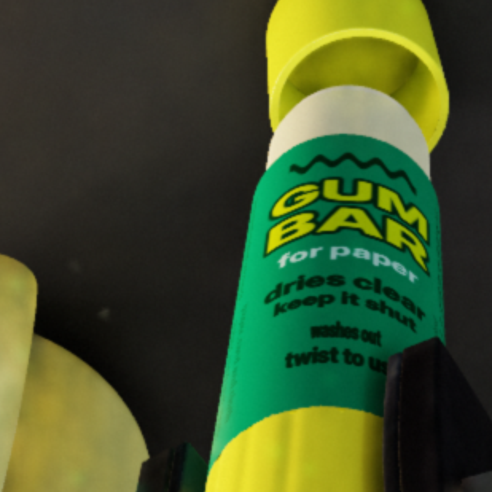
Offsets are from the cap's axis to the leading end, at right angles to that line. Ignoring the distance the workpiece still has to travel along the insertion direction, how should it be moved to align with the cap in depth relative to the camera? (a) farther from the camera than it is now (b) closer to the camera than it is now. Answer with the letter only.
b
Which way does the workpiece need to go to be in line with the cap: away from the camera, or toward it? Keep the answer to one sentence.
It needs to go toward the camera.
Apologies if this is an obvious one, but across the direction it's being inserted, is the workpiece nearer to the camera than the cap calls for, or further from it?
further
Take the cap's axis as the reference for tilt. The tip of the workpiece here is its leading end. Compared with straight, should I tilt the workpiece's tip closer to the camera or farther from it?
Closer to the camera.
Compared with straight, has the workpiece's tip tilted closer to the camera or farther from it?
Farther from the camera.
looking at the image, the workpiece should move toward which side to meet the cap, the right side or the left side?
the right side
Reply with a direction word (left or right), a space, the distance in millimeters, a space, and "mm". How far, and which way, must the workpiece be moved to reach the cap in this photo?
right 3 mm
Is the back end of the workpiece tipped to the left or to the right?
left
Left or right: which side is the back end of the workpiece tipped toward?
Left
